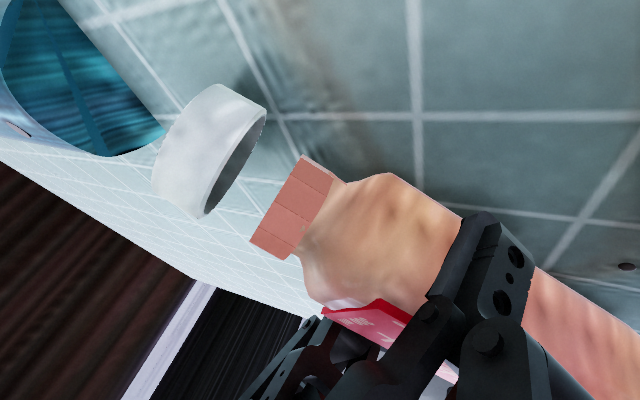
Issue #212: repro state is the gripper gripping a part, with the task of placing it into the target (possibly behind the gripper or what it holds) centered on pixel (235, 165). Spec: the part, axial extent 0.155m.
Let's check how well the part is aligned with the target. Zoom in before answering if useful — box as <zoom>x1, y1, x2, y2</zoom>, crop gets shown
<zoom>150, 20, 510, 380</zoom>
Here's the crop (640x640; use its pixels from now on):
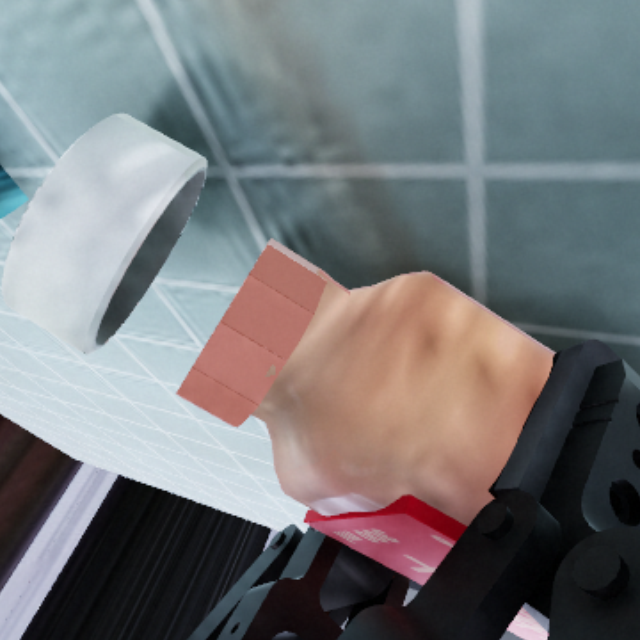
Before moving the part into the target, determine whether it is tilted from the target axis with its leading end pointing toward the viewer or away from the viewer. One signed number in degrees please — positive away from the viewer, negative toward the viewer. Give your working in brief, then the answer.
If it were straight, the part would be seen about 92° from end-on
It's seen about 91° from end-on
Its back end leans 92 - 91 = 1° toward the viewer, so its leading end points away from the viewer
So: 1
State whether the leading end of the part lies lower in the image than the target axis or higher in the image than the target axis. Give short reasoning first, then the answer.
Leading end at [222, 315], target at [152, 258]
Gap along the axis ≈ 16.6 mm
Pushed straight in, it lands at [147, 271]
Its miss has a component of 14.1 px toward the bottom of the picture
Scale that way ≈ 5.27 px/mm
Offset = 14.1 / 5.27 = 2.7 mm
So: lower
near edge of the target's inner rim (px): [137, 247]
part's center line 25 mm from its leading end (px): [328, 377]
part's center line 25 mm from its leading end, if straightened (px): [327, 376]
